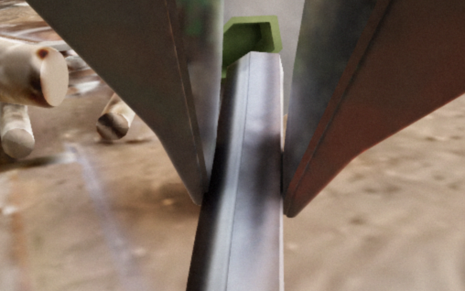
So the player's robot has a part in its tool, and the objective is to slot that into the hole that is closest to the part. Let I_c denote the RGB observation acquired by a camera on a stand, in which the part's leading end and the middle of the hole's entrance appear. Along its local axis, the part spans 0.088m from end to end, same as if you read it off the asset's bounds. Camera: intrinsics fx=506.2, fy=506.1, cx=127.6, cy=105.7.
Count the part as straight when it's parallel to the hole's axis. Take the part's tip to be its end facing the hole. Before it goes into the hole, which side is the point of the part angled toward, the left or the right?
It's angled toward the right.

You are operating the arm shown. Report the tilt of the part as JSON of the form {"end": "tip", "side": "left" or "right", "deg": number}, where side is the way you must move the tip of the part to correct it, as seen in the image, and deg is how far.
{"end": "tip", "side": "left", "deg": 18}

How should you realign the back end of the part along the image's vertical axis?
Tilt it up

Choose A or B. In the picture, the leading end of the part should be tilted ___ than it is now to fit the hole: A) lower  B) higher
A

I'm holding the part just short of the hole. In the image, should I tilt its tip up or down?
Down

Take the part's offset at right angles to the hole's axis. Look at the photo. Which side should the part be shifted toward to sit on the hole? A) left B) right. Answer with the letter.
A

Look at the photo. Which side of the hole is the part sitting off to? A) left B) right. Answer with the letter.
B

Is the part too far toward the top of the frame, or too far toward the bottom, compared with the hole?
Too far toward the bottom

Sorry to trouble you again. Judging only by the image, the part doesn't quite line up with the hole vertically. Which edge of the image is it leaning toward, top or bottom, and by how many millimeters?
Bottom, 3.6 mm

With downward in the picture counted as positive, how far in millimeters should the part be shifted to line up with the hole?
-3.6 mm
